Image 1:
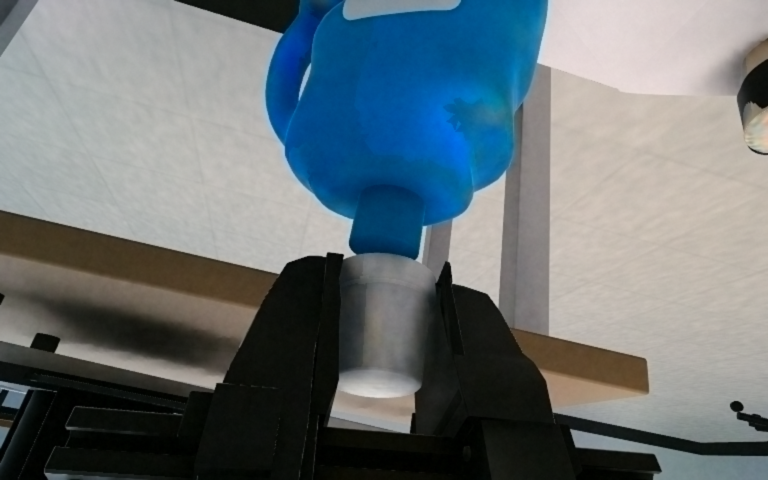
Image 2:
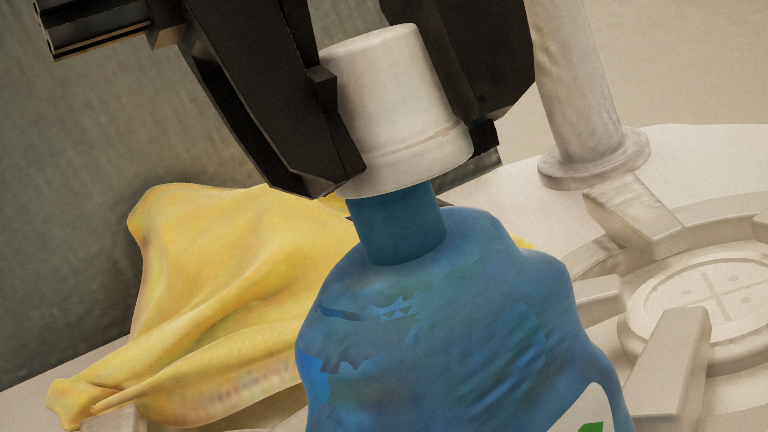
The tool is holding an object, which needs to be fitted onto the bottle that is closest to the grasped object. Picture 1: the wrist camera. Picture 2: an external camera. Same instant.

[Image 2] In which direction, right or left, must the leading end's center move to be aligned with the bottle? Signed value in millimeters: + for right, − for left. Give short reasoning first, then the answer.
Leading end at (405, 173), bottle at (385, 184)
Gap along the axis ≈ 3.5 mm
Pushed straight on, it lands at (411, 191)
Its miss has a component of 22.6 px right
Scale that way ≈ 5.73 px/mm
Offset = 22.6 / 5.73 = 3.9 mm
=> -3.9
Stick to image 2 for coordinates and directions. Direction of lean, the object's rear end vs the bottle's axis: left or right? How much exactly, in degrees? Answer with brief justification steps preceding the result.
Leading end at (405, 173)
20 mm back along its center line: (369, 62)
If it were straight, that would be at (368, 67)
The difference has a component of 3.0 px right
At about 5.99 px/mm, that's 3.0 / 5.99 = 0.5 mm
Its rear end leans asin(0.5 / 20) = 1° that way, so its leading end points left
=> 1° right
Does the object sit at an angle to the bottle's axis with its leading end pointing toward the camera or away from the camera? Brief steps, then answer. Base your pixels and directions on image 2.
Leading end at (405, 173)
20 mm back along its center line: (369, 62)
If it were straight, that would be at (368, 67)
The difference has a component of 5.9 px away from the camera
At about 1.7 px/mm, that's 5.9 / 1.7 = 3.5 mm
Its rear end leans asin(3.5 / 20) = 10° that way, so its leading end points toward the camera
=> Toward
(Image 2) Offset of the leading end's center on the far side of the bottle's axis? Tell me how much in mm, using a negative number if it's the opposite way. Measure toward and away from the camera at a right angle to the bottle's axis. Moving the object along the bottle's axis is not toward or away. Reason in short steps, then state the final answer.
Image 2: leading end at (405, 173), bottle at (385, 184)
Image 1: leading end at (382, 280), bottle at (383, 251)
Let g be the gap along the axis, d the offset away from image 2's camera, and s the offset to the right in image 2
s ≈ 3.9 mm
In image 2 it looks 0.6 mm out along the axis: 0.93 g + 0.36 d = 0.6
In image 1 it looks 6.7 mm out along the axis: 0.91 g - 0.38 d + 0.15 s = 6.7
Solving: g = 3.6 mm, d = -7.5 mm
=> -7.5
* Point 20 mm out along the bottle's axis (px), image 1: (367, 342)
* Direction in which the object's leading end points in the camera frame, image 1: [0.05, -0.83, 0.56]
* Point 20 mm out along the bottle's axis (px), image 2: (348, 81)
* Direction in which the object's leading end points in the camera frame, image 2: [0.31, 0.93, 0.21]
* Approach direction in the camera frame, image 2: [0.32, 0.87, 0.38]
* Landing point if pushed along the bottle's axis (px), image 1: (384, 266)
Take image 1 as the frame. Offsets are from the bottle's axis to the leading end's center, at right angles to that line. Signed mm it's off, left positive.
-0.8 mm
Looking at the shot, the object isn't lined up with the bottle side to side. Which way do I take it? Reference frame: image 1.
Left
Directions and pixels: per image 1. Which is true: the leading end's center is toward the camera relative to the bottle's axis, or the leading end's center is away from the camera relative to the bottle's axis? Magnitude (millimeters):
8.5 mm away
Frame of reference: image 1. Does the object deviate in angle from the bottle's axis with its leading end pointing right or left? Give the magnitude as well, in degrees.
5° left
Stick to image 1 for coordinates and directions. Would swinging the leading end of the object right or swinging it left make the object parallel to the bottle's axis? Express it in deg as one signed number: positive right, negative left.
5
